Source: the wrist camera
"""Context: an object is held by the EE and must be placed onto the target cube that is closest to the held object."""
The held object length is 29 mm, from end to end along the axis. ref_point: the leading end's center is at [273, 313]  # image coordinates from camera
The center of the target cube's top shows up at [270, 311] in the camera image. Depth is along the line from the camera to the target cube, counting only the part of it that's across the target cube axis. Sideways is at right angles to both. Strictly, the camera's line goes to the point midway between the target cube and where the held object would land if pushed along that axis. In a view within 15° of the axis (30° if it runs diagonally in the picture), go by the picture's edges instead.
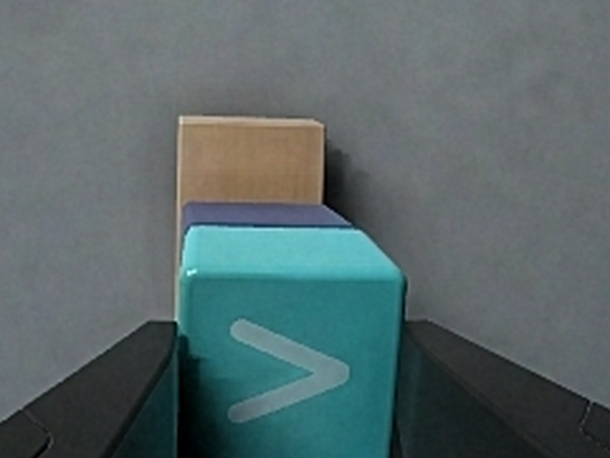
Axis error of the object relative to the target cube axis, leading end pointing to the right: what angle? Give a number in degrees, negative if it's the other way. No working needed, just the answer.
+3
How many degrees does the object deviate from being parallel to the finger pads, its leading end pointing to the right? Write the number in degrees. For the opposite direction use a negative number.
-1
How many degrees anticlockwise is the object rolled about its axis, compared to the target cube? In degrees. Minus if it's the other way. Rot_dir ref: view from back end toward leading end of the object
0
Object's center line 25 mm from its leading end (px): [287, 366]
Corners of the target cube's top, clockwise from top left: [184, 222], [362, 225], [351, 392], [179, 392]
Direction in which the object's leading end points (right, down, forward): [0.00, -0.05, 1.00]
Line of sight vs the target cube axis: 17°
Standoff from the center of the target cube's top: 3.0 mm
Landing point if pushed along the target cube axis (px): [271, 309]
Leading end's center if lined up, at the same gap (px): [273, 315]
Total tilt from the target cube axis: 3°
